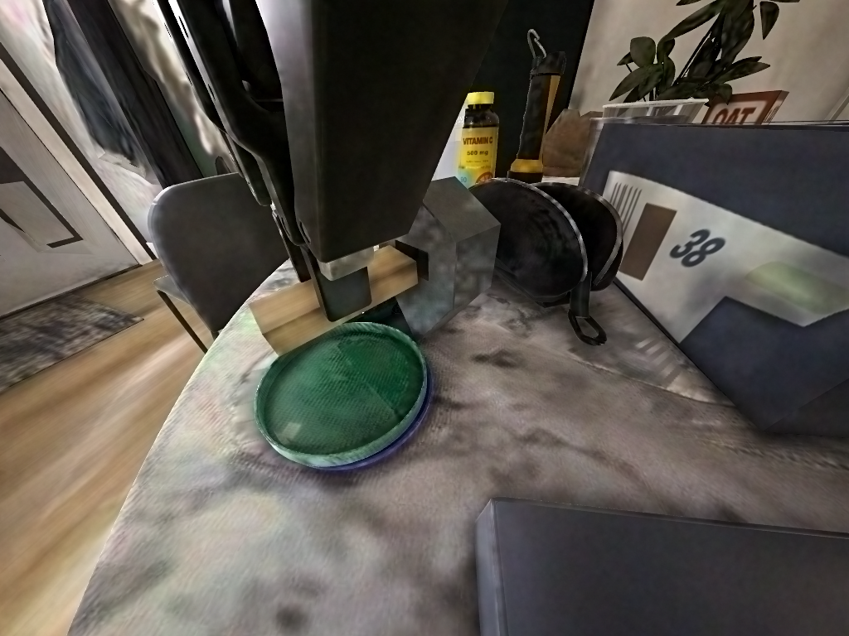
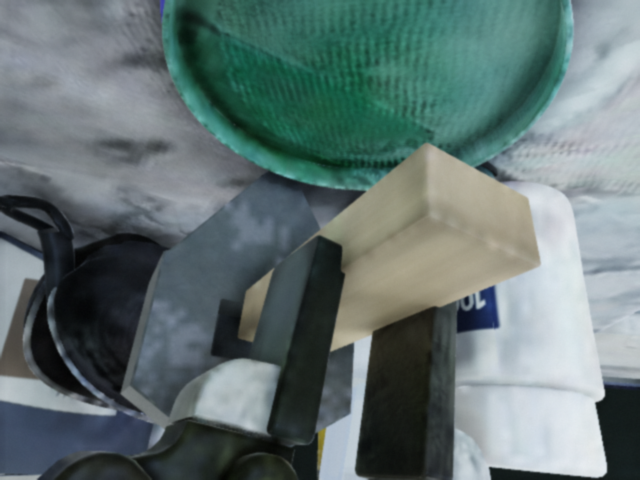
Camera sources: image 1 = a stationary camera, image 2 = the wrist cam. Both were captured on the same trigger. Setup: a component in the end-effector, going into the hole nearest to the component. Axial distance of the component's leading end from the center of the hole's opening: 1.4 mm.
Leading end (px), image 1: [403, 263]
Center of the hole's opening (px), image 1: [411, 259]
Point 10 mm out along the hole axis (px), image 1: [397, 265]
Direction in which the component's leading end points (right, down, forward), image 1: [0.77, -0.47, 0.43]
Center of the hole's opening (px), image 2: [260, 334]
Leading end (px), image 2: [280, 324]
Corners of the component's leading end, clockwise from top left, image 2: [245, 290], [319, 312], [315, 358], [236, 338]
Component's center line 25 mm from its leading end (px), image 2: [324, 299]
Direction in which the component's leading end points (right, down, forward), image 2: [-0.51, 0.41, 0.76]
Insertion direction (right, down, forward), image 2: [-0.44, 0.35, 0.83]
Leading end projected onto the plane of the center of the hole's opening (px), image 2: [279, 325]
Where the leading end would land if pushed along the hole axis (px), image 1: [405, 262]

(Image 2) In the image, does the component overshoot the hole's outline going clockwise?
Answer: Yes.

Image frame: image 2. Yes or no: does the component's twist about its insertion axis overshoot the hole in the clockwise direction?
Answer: Yes

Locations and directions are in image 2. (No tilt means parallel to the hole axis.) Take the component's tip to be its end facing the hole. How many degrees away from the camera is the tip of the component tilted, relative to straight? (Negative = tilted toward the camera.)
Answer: -6°

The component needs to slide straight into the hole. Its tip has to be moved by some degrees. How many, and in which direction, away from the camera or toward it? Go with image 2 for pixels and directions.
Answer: 6 degrees, away from the camera.

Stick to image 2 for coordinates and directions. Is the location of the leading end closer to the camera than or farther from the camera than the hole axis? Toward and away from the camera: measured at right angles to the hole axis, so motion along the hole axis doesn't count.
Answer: Farther

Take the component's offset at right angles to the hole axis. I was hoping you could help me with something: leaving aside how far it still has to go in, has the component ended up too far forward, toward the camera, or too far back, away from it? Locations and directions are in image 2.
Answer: back

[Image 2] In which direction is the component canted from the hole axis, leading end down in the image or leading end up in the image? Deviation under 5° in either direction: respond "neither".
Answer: neither

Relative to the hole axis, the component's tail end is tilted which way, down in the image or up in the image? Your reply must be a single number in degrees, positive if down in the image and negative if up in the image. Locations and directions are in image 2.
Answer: -2

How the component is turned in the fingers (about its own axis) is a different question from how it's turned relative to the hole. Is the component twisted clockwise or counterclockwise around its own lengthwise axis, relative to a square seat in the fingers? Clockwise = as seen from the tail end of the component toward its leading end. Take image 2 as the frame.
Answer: Counterclockwise

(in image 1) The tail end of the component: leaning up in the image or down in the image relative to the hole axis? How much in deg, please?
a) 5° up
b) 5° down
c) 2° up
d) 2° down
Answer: d

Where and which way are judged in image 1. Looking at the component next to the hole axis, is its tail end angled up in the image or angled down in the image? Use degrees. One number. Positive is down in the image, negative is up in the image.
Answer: 2

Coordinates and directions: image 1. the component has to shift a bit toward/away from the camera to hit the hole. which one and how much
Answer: toward, 6.3 mm

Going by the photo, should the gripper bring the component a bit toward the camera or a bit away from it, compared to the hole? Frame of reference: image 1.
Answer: A bit toward the camera, 6.3 mm.
